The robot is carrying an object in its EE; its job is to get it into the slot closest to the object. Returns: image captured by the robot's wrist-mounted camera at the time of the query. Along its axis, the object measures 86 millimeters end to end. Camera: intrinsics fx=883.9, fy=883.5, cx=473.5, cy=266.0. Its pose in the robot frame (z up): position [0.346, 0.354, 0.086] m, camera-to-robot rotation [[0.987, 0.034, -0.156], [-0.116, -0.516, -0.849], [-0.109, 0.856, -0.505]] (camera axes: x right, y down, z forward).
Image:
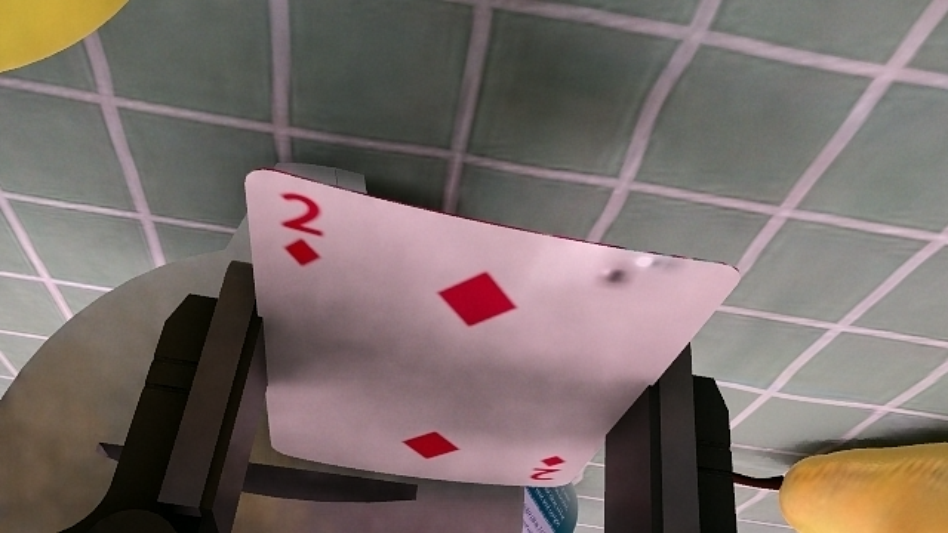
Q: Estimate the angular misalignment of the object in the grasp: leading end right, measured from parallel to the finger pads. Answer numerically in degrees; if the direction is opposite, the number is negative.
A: 1

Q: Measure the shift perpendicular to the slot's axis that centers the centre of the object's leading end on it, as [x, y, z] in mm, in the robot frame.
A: [-29.6, 7.5, 4.7]

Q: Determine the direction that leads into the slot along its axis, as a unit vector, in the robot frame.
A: [-0.25, -0.97, 0.00]

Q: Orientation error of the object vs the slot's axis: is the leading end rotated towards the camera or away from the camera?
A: towards

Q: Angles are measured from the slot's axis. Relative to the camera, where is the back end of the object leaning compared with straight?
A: Away from the camera

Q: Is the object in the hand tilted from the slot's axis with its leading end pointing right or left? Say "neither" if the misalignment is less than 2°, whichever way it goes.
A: neither

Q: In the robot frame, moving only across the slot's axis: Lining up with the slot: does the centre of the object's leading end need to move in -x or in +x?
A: -x

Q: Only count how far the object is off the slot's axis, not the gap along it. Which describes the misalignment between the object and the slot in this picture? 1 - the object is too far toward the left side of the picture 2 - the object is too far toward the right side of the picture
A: 2

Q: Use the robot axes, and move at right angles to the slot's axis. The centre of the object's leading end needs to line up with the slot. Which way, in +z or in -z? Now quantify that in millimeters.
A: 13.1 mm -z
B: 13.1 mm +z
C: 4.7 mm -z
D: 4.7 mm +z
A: D
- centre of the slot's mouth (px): (256, 479)
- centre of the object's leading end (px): (420, 473)
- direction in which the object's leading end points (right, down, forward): [-0.15, 0.52, 0.84]
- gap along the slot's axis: 3.2 mm
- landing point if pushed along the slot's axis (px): (419, 478)
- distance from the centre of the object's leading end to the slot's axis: 30.9 mm
